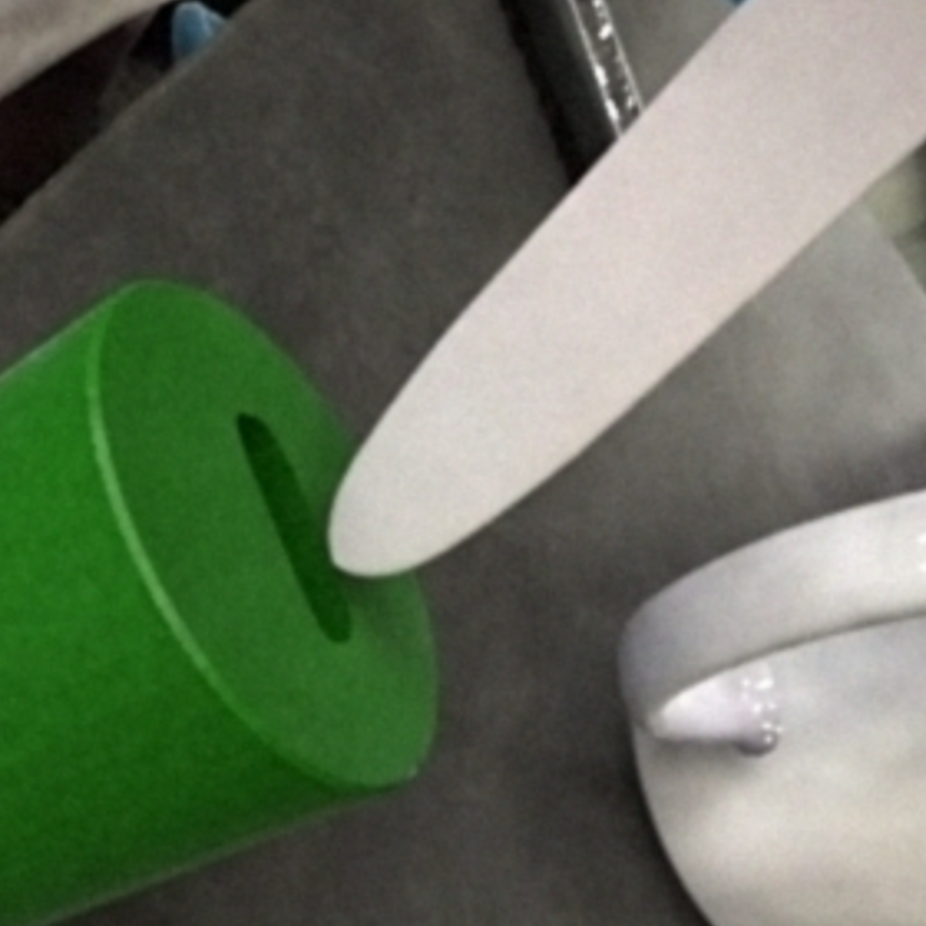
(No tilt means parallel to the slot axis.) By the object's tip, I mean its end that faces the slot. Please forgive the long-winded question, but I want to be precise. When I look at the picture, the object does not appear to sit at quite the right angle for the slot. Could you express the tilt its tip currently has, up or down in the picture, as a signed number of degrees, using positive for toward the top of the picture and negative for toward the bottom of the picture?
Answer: -17°

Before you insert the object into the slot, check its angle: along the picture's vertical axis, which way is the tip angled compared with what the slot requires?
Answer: Down

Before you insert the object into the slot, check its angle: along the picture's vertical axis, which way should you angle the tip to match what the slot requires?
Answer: Up

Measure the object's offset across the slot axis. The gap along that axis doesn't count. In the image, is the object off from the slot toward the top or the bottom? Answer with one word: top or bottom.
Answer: bottom

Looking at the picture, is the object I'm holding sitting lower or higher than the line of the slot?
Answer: lower

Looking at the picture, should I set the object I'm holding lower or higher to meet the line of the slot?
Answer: higher

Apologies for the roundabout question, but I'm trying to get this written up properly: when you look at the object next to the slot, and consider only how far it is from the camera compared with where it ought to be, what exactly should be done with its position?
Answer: Move it closer to the camera

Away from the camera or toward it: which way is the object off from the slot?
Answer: away
